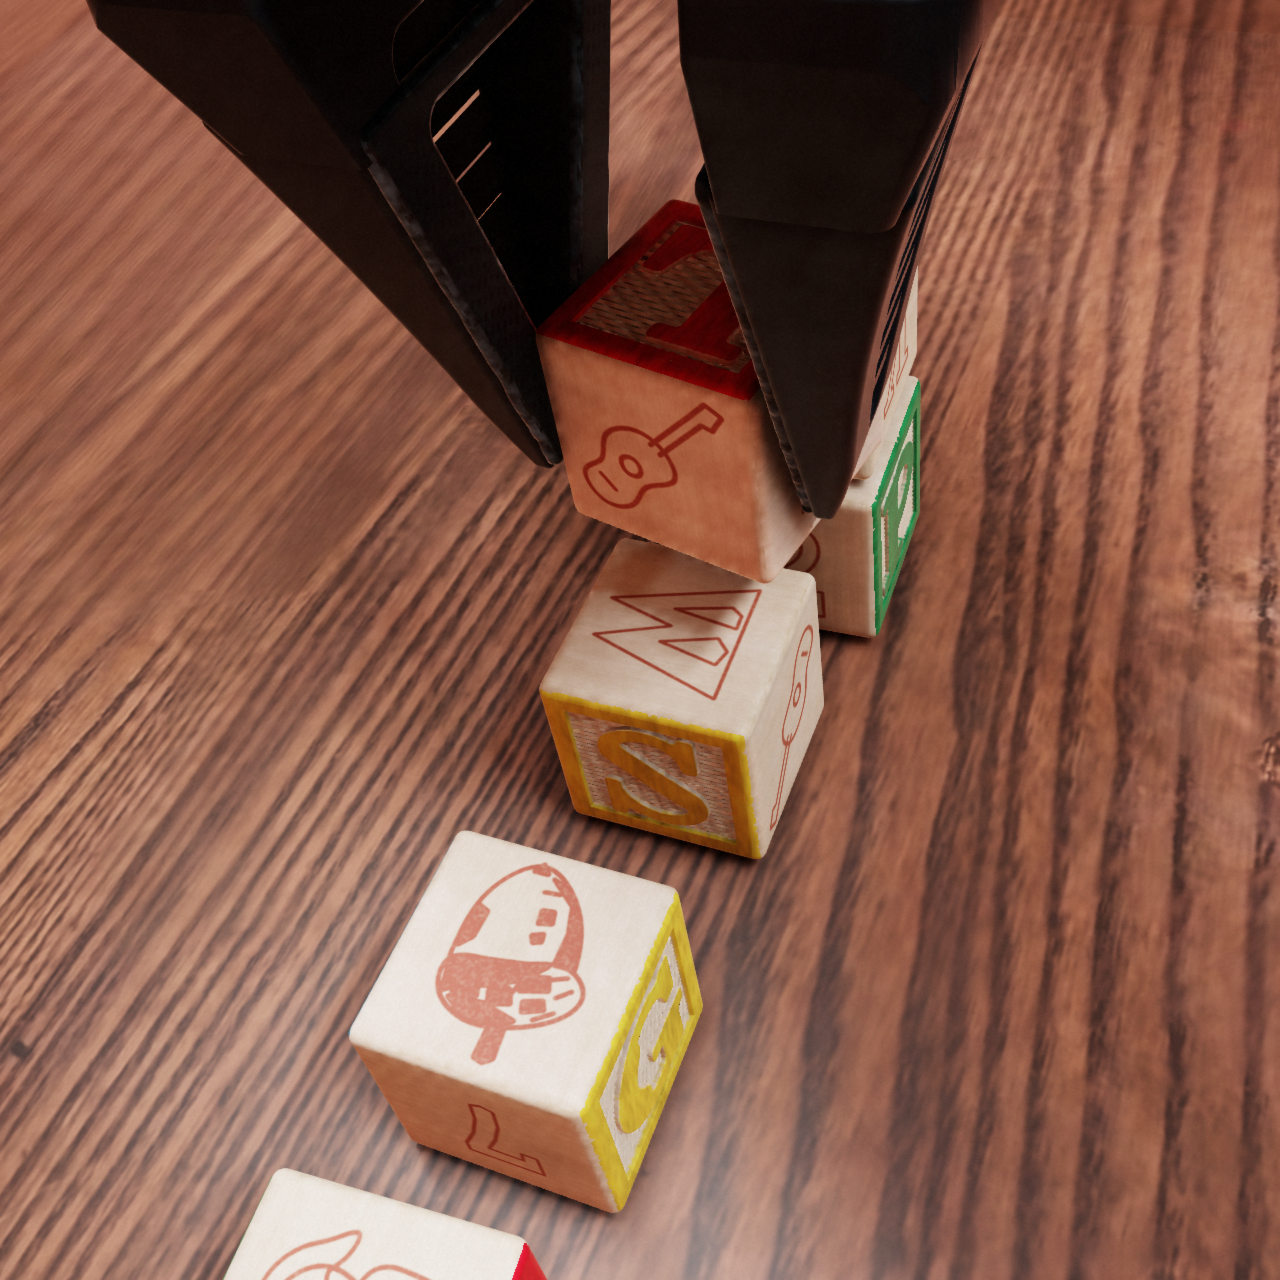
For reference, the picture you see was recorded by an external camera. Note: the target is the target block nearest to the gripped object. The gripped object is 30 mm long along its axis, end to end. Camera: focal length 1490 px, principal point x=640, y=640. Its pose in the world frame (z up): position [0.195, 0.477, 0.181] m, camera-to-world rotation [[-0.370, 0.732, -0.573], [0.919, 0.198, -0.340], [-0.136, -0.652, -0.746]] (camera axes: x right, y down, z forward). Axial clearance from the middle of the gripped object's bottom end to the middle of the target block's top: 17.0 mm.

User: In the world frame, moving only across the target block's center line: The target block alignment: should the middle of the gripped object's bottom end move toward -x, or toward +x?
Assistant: +x
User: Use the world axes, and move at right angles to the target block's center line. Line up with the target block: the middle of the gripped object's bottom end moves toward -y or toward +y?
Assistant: -y
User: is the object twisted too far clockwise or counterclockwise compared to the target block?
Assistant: clockwise
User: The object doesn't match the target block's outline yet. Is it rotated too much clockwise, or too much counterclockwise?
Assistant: It's rotated too much clockwise.
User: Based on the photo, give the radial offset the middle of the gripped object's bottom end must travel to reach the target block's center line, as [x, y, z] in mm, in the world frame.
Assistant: [12.8, -4.6, 0.0]
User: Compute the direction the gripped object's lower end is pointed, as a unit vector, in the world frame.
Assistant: [-0.01, 0.00, -1.00]
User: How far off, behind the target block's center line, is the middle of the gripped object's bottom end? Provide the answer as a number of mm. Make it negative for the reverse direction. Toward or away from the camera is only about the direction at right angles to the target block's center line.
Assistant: 9.4
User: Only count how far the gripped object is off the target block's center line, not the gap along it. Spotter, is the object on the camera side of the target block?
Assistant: No
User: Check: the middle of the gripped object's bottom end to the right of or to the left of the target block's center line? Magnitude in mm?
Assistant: right, 9.8 mm
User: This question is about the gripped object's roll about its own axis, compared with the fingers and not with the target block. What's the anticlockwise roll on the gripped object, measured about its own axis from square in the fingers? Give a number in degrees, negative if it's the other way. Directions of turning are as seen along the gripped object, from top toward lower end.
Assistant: -12
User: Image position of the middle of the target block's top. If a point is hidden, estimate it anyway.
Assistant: x=677, y=628
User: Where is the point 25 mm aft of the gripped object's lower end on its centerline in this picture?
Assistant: x=710, y=322
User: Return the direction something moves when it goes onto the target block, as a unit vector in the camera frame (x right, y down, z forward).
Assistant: [0.14, 0.65, 0.75]
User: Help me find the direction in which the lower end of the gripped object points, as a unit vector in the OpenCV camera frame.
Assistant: [0.14, 0.65, 0.75]
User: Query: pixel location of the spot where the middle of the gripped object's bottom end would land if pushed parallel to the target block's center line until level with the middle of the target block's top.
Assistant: x=741, y=567
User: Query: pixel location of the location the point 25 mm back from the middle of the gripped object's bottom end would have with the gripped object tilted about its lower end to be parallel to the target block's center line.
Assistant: x=710, y=322
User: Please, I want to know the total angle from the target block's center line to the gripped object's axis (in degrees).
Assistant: 0°
